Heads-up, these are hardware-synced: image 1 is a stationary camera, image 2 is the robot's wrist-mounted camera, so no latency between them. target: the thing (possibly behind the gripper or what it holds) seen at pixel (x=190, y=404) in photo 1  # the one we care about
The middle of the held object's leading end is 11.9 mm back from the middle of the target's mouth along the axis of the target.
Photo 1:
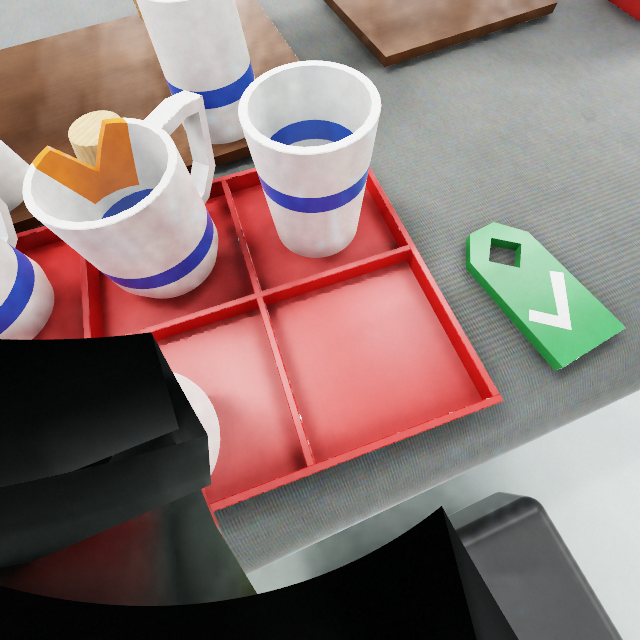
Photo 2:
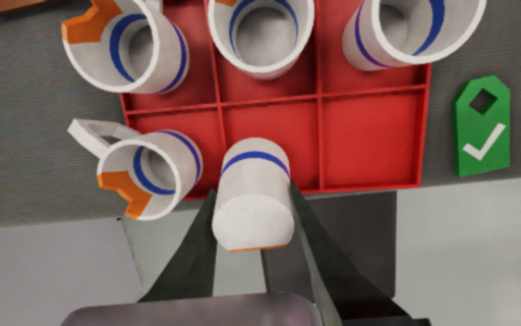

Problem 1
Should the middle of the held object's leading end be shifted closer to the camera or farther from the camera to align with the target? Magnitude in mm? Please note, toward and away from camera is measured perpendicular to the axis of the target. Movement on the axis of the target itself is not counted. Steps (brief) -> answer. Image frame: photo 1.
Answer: Photo 1: leading end at (145, 443), target at (190, 404)
Photo 2: leading end at (255, 168), target at (272, 149)
Let g be the gap along the axis, d the offset away from photo 1's camera, and s the offset downward in photo 1
s ≈ 17.0 mm
In photo 1 it looks 7.6 mm out along the axis: 0.42 g + 0.9 d - 0.13 s = 7.6
In photo 2 it looks -11.8 mm across the axis (right is positive): -0.91 d - 0.41 s = -11.8
Solving: g = 12.0 mm, d = 5.3 mm
So: 5.3 mm closer
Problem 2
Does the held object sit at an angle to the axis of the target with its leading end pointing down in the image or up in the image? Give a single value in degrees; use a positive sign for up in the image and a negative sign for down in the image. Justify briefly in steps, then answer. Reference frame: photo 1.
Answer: Leading end at (145, 443)
10 mm back along its center line: (131, 448)
If it were straight, that would be at (129, 441)
The difference has a component of 5.8 px down in the image
At about 3.49 px/mm, that's 5.8 / 3.49 = 1.7 mm
Its rear end leans asin(1.7 / 10) = 10° that way, so its leading end points up in the image
So: +10
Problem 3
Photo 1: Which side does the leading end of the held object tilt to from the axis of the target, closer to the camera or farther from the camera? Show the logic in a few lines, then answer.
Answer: Leading end at (145, 443)
10 mm back along its center line: (131, 448)
If it were straight, that would be at (129, 441)
The difference has a component of 4.2 px closer to the camera
At about 2.88 px/mm, that's 4.2 / 2.88 = 1.5 mm
Its rear end leans asin(1.5 / 10) = 9° that way, so its leading end points farther from the camera
So: Farther
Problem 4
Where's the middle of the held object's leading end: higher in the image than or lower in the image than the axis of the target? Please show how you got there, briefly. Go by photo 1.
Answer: Leading end at (145, 443), target at (190, 404)
Gap along the axis ≈ 11.9 mm
Pushed straight in, it lands at (161, 444)
Its miss has a component of 46.6 px down in the image
Scale that way ≈ 2.75 px/mm
Offset = 46.6 / 2.75 = 16.9 mm
So: Lower
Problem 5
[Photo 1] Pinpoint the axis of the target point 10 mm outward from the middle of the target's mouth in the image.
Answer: (179, 399)
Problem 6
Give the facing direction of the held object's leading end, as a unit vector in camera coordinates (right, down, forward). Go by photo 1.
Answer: [-0.07, 0.21, 0.97]
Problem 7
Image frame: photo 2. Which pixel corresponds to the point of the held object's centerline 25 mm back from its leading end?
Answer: (255, 186)
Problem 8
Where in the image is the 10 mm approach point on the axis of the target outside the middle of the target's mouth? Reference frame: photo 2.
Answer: (271, 152)
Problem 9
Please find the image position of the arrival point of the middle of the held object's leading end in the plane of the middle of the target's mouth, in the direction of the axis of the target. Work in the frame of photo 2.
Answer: (257, 164)
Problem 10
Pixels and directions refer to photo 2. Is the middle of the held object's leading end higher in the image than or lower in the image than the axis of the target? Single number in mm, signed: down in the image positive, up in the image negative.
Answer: +12.8
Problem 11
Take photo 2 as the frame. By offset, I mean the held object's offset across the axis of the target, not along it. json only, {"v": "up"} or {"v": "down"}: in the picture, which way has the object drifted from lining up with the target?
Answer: {"v": "down"}
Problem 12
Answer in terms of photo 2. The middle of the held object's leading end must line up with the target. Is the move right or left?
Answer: Right
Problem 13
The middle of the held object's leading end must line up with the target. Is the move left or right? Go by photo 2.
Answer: Right
